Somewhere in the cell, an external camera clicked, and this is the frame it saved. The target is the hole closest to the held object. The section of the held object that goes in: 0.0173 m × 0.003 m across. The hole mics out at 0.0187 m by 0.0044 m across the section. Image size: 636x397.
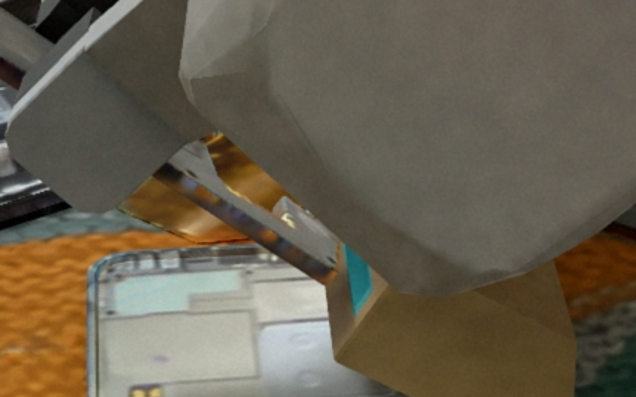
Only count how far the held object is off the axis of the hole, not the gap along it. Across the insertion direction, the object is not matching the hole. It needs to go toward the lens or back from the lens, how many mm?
Back from the lens, 2.6 mm.
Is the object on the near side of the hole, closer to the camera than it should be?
Yes
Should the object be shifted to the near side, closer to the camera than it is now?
No
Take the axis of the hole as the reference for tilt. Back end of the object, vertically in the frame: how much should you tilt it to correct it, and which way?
7°, down
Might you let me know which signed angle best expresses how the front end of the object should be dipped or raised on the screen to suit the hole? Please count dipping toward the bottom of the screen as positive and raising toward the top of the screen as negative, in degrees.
-7°
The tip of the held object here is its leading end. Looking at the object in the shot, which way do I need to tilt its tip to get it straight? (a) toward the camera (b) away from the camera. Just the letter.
b
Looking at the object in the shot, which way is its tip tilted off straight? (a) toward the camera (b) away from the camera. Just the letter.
a
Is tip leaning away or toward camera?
toward
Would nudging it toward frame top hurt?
No
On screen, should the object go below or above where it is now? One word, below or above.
above
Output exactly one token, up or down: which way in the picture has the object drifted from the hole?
down
